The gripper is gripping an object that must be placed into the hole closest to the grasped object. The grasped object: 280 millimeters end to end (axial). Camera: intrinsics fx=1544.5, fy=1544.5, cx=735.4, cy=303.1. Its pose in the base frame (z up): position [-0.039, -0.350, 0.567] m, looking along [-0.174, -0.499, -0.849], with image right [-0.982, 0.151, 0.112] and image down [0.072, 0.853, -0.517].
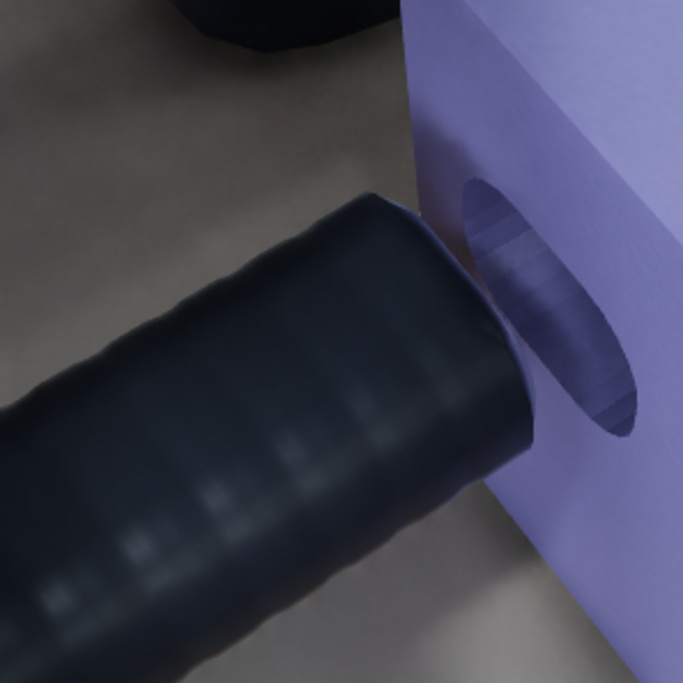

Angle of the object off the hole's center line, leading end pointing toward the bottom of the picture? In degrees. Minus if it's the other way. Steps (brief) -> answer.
Leading end at [463, 309]
30 mm back along its center line: [191, 481]
If it were straight, that would be at [187, 474]
The difference has a component of 8.5 px toward the bottom of the picture
At about 11.0 px/mm, that's 8.5 / 11.0 = 0.8 mm
Its rear end leans asin(0.8 / 30) = 2° that way, so its leading end points toward the top of the picture
Final answer: -2
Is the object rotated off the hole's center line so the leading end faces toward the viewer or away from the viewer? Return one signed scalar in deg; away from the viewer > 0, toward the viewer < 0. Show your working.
If it were straight, the object would be seen about 75° from end-on
It's seen about 76° from end-on
Its rear end leans 76 - 75 = 1° away from the viewer, so its leading end points toward the viewer
Final answer: -1
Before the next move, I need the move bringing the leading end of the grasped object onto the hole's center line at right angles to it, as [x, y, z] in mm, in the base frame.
[-1.6, 2.8, -3.3]
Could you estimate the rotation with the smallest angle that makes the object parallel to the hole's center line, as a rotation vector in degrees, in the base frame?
[1, -1, -1]
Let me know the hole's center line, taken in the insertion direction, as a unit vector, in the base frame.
[-0.86, -0.51, 0.00]
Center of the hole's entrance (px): [546, 309]
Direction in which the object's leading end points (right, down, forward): [0.76, -0.52, 0.38]
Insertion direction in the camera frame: [0.77, -0.50, 0.40]
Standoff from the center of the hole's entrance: 7.8 mm
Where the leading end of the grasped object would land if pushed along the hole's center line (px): [528, 271]
